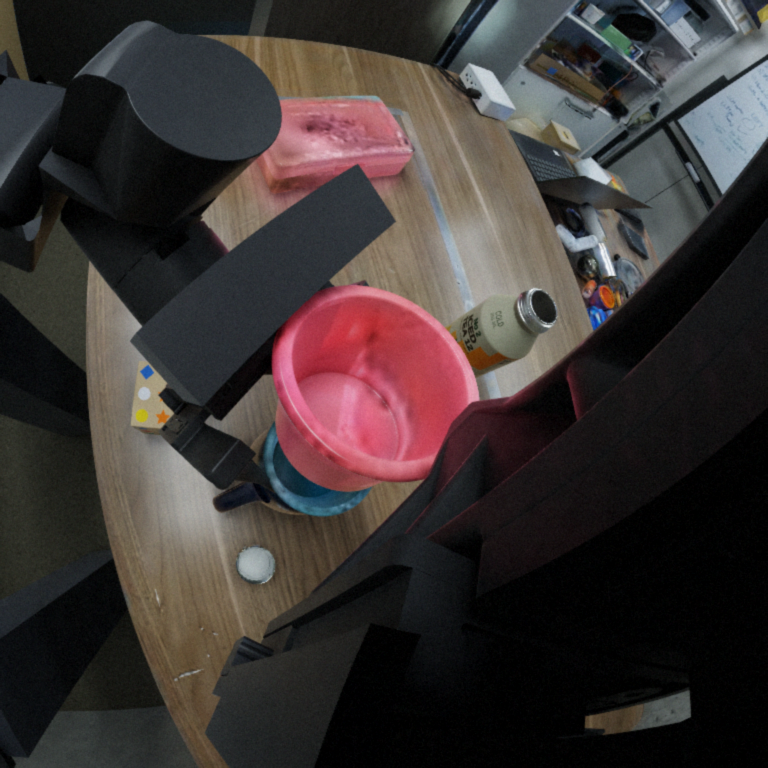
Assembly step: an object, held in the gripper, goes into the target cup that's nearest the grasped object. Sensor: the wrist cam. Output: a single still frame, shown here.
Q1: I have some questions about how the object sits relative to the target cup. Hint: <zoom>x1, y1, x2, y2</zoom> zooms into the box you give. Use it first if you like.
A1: <zoom>180, 330, 490, 640</zoom>
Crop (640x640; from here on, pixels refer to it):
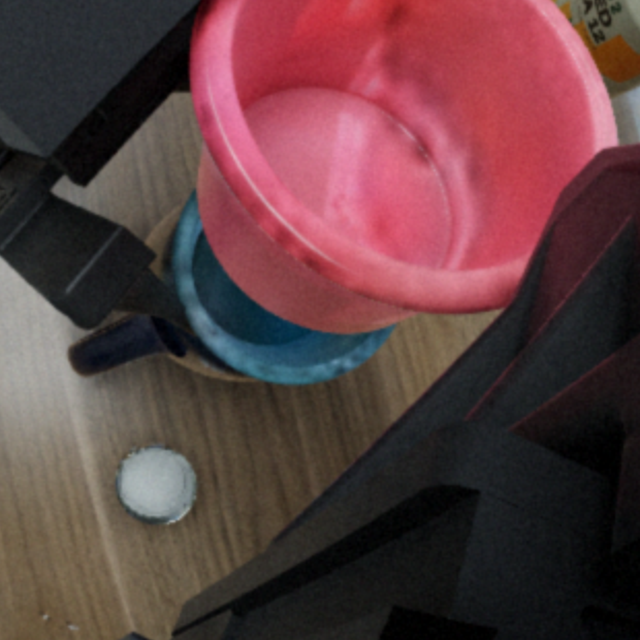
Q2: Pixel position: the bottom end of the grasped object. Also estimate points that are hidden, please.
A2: [330, 203]
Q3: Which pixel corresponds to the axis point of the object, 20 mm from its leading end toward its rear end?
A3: [366, 158]
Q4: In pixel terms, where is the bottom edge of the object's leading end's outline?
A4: [341, 335]
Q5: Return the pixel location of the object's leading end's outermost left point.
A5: [196, 191]
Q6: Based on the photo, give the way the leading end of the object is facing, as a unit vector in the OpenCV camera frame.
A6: [-0.41, 0.49, 0.77]
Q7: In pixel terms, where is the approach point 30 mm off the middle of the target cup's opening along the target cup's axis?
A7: [323, 255]
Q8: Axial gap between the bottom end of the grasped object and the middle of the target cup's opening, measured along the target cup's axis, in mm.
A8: Can't tell exactly from nearly end-on: about 77 to 103 mm. A side view would settle it.
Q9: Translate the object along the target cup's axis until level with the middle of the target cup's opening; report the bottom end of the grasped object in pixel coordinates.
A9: [245, 241]
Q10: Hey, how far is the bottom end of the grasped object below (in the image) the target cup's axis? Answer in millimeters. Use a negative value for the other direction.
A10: -5.3
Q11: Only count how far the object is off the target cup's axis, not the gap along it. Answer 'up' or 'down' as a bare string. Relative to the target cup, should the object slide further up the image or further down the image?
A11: down
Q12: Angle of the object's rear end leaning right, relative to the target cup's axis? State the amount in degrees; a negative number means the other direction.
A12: 3
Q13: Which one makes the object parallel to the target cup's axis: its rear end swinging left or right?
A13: left
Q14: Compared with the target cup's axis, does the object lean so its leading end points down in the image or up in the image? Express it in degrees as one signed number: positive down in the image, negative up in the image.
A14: 17
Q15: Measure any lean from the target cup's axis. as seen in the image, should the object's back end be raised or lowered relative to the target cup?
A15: it should be lowered.
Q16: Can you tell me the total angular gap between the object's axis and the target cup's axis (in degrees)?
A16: 17
